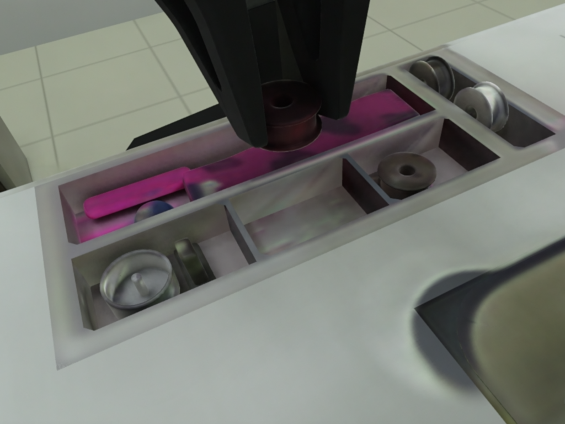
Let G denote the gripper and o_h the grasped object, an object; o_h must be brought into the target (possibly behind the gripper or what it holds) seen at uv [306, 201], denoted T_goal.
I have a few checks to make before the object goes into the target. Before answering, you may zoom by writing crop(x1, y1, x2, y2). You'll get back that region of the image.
crop(110, 30, 450, 370)
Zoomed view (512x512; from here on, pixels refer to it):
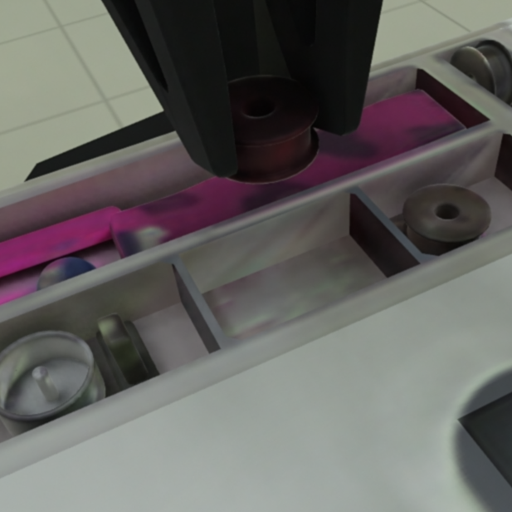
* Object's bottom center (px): (262, 147)
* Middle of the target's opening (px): (296, 258)
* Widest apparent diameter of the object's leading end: 113 px
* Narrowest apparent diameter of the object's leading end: 68 px
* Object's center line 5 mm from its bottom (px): (259, 124)
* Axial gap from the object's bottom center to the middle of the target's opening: 31.8 mm
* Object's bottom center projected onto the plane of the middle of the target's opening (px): (274, 269)
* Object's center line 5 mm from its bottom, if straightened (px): (259, 124)

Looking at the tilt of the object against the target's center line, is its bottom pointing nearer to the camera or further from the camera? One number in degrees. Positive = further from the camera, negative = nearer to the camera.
0

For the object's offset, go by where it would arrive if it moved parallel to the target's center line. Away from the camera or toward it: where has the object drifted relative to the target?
Toward it

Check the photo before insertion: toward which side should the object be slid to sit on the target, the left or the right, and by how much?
The right, 4.9 mm

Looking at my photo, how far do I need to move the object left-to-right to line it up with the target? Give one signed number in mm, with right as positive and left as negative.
+4.9 mm
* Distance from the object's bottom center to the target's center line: 5.6 mm
